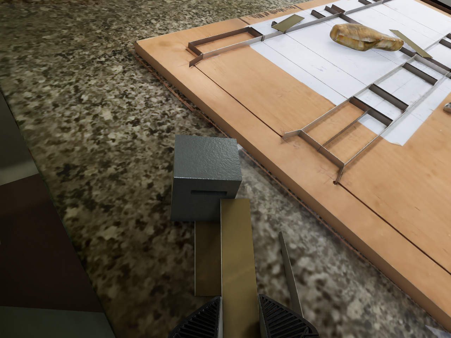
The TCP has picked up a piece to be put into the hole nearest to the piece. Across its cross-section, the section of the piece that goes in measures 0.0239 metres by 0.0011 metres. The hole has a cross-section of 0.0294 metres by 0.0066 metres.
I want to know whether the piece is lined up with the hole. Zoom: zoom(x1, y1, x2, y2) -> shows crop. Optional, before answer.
zoom(150, 150, 310, 310)
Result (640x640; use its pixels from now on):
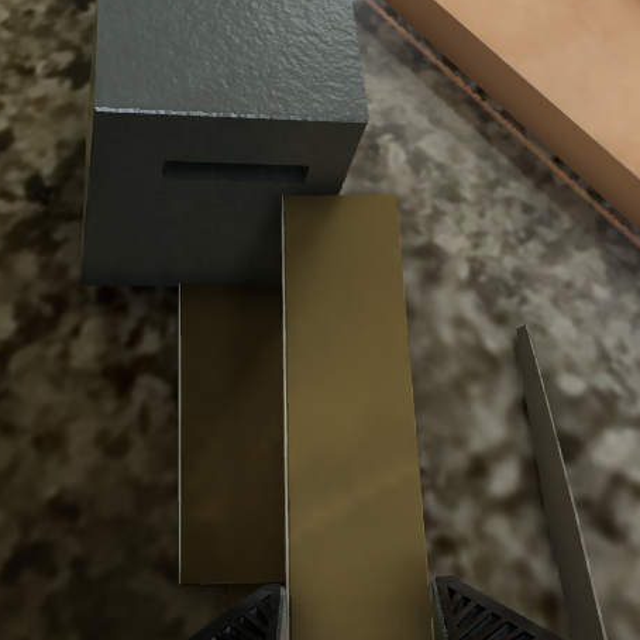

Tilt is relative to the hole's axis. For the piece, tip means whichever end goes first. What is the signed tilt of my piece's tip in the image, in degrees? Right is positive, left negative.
4°

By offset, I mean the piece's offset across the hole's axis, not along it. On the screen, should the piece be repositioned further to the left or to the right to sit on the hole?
It should be repositioned further to the left.

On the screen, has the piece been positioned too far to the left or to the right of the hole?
It has been positioned too far to the right.

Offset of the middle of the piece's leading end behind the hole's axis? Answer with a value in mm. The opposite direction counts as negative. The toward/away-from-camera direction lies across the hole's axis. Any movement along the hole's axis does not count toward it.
9.5

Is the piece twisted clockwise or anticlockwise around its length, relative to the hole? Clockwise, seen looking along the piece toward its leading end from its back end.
anticlockwise

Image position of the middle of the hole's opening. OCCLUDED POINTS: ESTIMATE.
[235, 172]

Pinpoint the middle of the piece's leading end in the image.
[338, 196]

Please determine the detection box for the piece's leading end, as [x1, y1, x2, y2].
[282, 194, 395, 197]

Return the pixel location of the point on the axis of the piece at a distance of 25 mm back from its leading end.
[344, 306]

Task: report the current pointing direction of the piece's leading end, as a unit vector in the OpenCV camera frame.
[-0.02, -0.79, 0.61]

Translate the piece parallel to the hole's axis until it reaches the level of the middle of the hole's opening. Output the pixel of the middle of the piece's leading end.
[337, 188]
